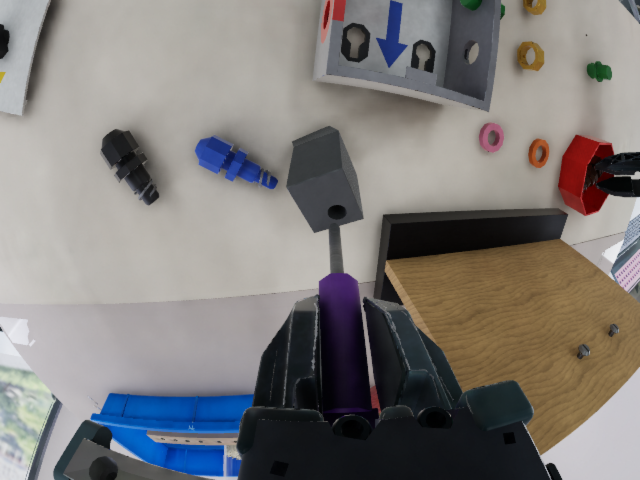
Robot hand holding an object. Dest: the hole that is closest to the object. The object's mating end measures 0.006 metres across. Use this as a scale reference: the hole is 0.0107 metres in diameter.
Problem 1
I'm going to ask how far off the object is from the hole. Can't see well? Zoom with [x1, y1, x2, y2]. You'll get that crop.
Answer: [280, 180, 380, 280]
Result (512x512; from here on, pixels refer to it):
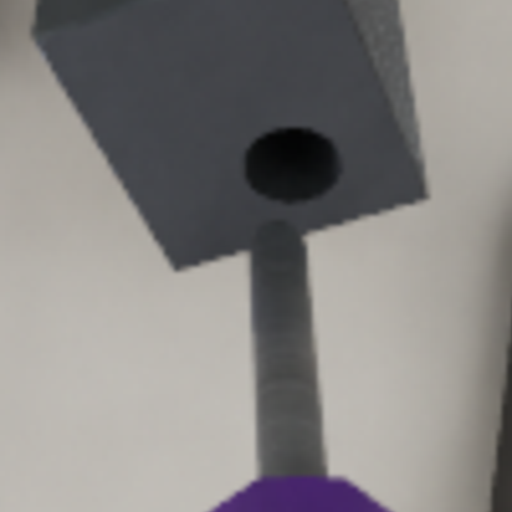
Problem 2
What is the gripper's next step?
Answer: Tilt the object's rear end 6.5° to the far side, pivoting on its leading end. Shift the object 2.0 mm right. Then guide it straight in.
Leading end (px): [276, 232]
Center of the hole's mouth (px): [292, 166]
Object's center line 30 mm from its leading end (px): [290, 438]
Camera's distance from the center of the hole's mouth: 15.7 cm
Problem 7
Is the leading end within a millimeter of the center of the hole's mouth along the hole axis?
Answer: No
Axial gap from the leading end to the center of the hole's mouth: 10.2 mm
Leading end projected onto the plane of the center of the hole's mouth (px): [274, 167]
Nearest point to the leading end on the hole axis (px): [295, 231]
